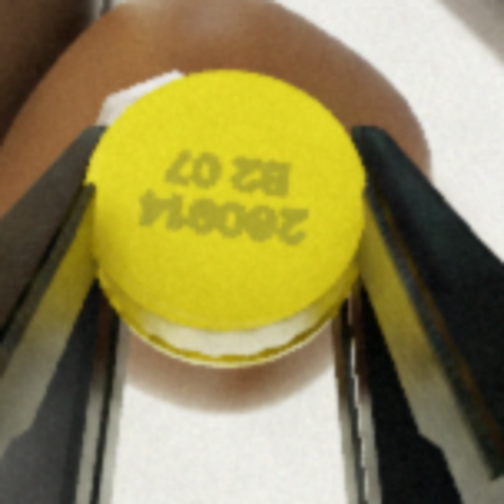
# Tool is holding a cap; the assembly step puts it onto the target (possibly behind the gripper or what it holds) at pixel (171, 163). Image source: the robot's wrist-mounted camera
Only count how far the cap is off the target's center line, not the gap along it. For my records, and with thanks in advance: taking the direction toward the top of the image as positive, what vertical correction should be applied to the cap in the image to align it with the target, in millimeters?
+10.1 mm
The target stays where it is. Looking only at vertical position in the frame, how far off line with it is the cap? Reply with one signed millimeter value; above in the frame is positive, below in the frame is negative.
-10.1 mm
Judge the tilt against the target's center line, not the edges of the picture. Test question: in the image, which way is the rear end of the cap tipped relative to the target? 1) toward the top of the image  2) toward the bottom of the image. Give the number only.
1
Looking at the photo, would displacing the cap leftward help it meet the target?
Yes
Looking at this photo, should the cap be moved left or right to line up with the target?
It should be moved left.
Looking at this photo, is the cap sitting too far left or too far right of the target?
It's sitting too far right.
